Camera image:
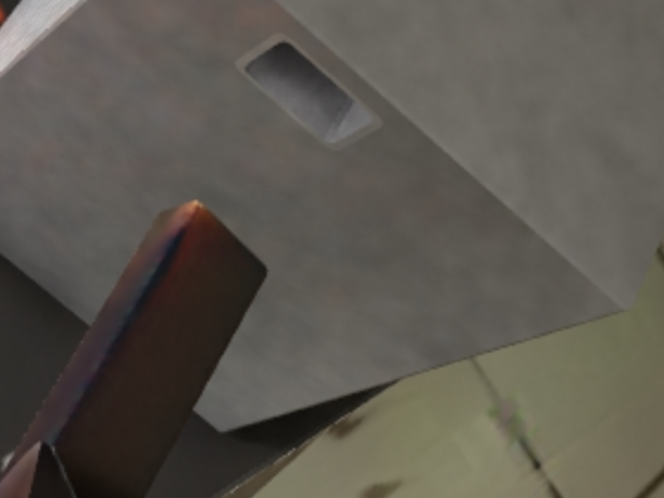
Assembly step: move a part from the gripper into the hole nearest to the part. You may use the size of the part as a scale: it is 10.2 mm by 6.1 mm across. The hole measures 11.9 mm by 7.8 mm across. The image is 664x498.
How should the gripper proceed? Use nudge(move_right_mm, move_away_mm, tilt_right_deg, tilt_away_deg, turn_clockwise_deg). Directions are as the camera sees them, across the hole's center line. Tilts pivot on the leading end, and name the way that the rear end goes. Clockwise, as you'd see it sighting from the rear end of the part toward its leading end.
nudge(0.3, -0.3, -1, 0, -9)

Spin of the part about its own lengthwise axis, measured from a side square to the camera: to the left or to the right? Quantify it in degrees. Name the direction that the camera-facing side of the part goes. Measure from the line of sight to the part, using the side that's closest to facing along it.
27° right

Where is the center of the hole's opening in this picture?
(307, 93)

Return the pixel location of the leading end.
(215, 238)

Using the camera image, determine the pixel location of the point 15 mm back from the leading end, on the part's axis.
(140, 368)

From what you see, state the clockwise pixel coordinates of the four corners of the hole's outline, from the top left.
(241, 67), (284, 38), (376, 120), (329, 145)

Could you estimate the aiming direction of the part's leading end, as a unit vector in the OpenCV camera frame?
[0.47, -0.75, 0.47]

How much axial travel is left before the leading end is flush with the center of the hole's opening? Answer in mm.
19 mm

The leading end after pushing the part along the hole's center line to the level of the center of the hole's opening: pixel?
(304, 93)
